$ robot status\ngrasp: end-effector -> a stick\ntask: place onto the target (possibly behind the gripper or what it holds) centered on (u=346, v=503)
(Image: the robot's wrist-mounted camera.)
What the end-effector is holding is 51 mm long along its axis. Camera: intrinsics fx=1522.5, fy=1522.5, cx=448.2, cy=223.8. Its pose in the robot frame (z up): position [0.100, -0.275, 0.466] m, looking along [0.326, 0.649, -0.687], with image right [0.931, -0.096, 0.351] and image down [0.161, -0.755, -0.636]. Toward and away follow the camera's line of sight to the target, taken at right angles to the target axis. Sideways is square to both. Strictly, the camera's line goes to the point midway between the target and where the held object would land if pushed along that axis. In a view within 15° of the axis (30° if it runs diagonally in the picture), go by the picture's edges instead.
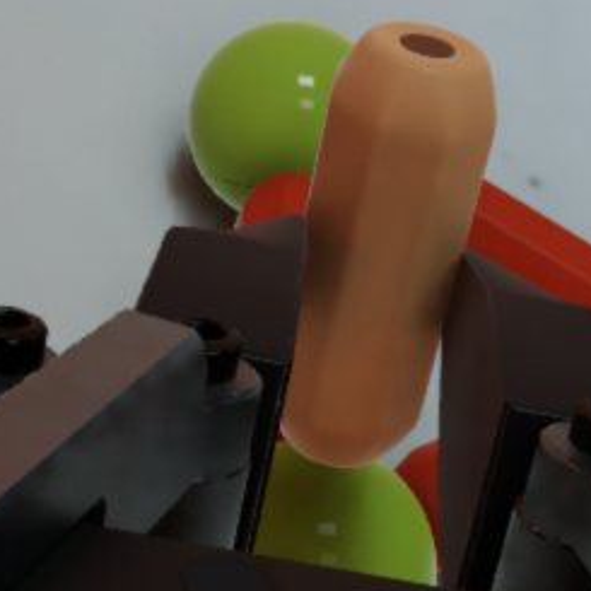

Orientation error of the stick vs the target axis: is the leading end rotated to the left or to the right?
Right
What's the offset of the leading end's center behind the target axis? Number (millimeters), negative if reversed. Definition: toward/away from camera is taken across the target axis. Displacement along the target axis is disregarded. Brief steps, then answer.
Leading end at (335,436), target at (346,503)
Gap along the axis ≈ 13.7 mm
Pushed straight on, it lands at (302,495)
Its miss has a component of 15.6 px toward the viewer
Scale that way ≈ 6.62 px/mm
Offset = 15.6 / 6.62 = 2.4 mm
Answer: -2.4
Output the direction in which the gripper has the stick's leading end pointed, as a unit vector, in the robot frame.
[0.08, -0.35, -0.94]
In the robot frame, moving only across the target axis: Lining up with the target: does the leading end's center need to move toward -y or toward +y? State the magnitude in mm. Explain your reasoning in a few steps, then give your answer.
Move to the right ≈ 5.2 mm, along [0.88, -0.47, 0.00]
Move away from the viewer ≈ 2.4 mm, along [0.47, 0.88, 0.00]
y: 5.2 × -0.47 + 2.4 × 0.88 = -0.3 mm
Answer: 0.3 mm -y
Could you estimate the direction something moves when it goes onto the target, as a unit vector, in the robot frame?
[0.00, 0.00, -1.00]
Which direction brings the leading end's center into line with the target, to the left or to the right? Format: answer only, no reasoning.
Right
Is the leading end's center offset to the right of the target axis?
No
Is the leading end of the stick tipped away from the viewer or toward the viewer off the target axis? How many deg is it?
16 deg toward
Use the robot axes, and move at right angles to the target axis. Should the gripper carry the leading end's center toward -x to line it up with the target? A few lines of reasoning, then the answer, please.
Move to the right ≈ 5.2 mm, along [0.88, -0.47, 0.00]
Move away from the viewer ≈ 2.4 mm, along [0.47, 0.88, 0.00]
x: 5.2 × 0.88 + 2.4 × 0.47 = 5.7 mm
Answer: No
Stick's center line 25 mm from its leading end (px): (378,256)
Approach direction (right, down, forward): [-0.35, 0.64, 0.69]
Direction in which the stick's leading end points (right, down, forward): [-0.22, 0.87, 0.44]
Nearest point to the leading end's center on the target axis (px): (381,445)
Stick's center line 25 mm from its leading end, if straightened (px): (405,311)
